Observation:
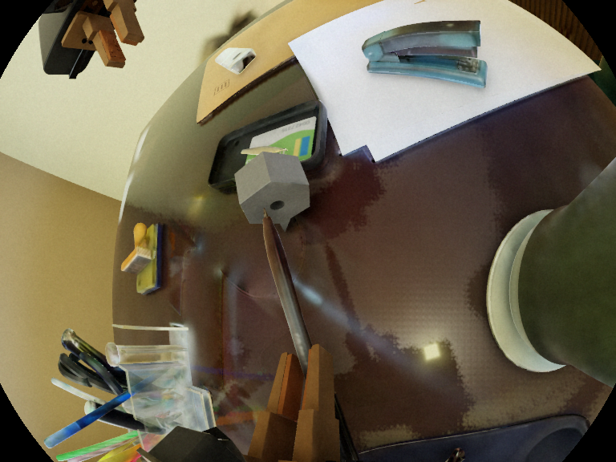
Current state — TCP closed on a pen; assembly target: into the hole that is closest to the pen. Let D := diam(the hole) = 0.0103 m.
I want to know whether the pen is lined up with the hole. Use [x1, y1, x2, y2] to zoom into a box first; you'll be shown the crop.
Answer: [210, 170, 310, 270]
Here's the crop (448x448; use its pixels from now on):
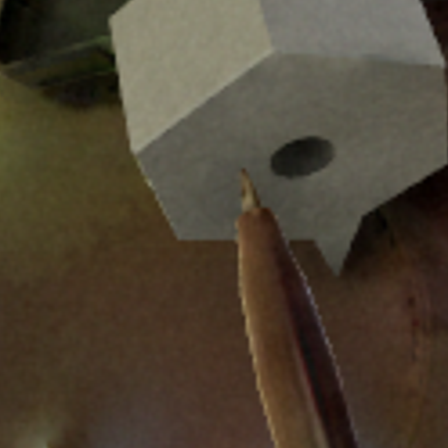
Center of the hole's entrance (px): (302, 157)
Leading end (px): (242, 170)
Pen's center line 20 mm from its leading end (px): (274, 289)
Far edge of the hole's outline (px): (306, 176)
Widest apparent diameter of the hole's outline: 69 px
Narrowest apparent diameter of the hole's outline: 38 px
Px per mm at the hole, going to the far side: 3.7
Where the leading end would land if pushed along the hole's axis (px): (239, 158)
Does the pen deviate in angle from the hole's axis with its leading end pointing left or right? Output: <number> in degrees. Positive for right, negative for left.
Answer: 0
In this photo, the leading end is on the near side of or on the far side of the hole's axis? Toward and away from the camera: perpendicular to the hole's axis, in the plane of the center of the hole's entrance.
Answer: Near side
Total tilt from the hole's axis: 1°
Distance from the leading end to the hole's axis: 10.0 mm
